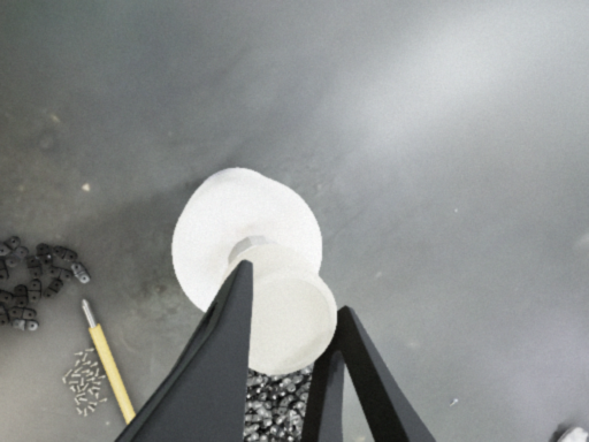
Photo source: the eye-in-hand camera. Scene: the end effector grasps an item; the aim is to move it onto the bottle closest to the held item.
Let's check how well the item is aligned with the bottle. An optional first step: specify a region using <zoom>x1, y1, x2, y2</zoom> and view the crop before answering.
<zoom>180, 190, 360, 370</zoom>
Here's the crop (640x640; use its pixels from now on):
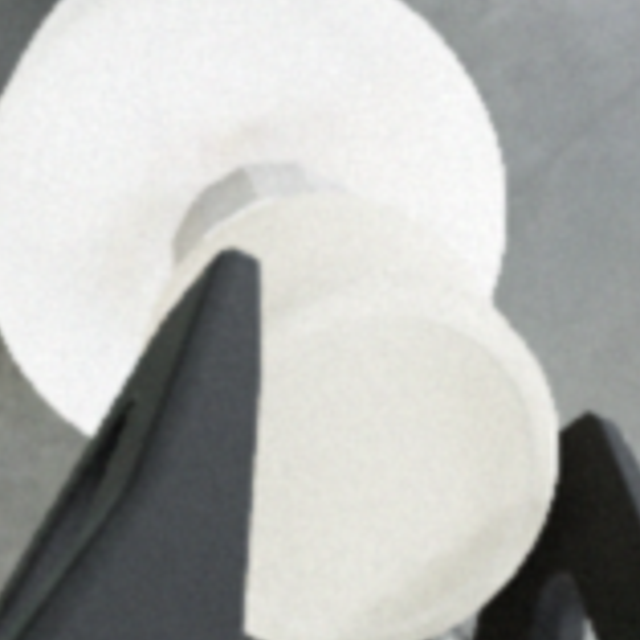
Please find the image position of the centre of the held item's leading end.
x=321, y=369
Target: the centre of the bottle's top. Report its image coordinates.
x=289, y=304
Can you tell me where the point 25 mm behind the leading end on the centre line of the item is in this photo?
x=371, y=479
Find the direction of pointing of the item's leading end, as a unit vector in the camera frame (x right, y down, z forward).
[-0.25, -0.18, 0.95]
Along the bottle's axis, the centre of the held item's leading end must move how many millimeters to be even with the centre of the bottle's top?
39.9 mm
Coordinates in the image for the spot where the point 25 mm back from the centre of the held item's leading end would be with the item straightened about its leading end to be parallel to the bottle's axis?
x=366, y=483
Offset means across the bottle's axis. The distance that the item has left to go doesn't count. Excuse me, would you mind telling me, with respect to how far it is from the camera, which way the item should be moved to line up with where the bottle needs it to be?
Farther from the camera
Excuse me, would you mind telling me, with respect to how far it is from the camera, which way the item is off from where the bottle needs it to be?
Too near the camera
